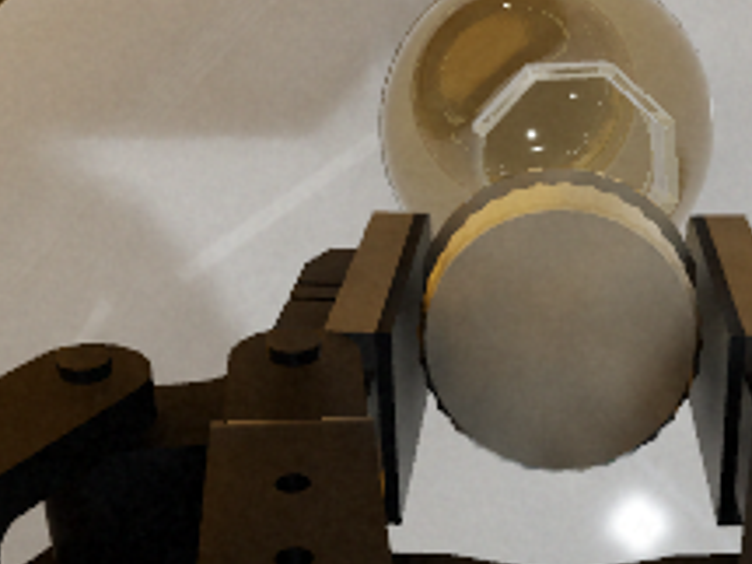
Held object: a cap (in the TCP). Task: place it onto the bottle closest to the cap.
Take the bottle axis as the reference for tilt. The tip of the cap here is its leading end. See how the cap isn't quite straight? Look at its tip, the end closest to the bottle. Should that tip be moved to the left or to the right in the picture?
Left
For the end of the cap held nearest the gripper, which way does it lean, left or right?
left
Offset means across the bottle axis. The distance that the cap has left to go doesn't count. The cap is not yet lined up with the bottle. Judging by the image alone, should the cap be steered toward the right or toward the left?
Toward the right
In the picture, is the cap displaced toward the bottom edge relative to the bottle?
Yes
